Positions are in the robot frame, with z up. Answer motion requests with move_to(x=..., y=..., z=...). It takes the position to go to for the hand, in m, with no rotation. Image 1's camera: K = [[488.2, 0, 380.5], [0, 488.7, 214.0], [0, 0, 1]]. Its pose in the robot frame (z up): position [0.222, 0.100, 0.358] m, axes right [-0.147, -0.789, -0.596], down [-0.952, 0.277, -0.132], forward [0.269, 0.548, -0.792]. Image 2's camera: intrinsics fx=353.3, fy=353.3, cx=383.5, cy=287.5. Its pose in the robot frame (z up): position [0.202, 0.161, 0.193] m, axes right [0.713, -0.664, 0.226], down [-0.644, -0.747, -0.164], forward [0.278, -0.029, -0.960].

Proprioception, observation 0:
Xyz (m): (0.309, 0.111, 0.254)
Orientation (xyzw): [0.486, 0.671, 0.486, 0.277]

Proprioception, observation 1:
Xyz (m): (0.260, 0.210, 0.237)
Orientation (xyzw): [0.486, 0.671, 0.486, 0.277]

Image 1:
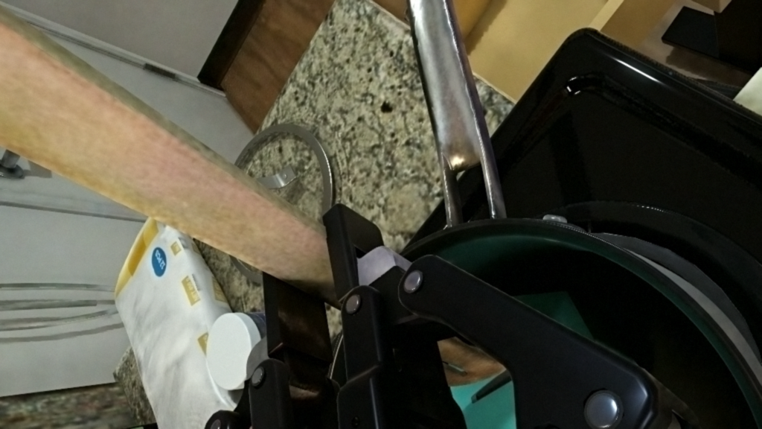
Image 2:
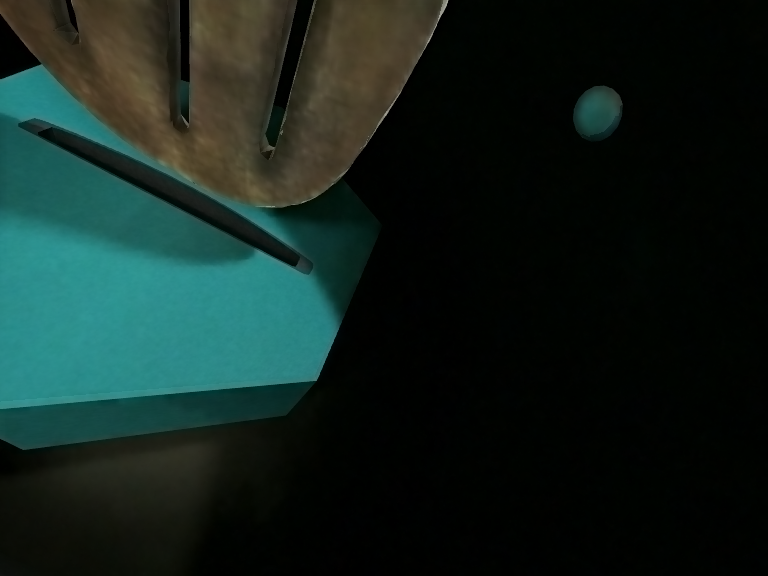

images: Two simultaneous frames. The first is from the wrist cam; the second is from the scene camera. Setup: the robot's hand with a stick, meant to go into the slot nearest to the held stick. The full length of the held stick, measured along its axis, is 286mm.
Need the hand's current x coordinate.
0.260 m
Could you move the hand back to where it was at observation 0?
move_to(x=0.309, y=0.111, z=0.254)
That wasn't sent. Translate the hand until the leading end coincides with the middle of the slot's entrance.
move_to(x=0.257, y=0.208, z=0.233)
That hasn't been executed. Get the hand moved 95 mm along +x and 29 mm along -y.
move_to(x=0.355, y=0.181, z=0.237)
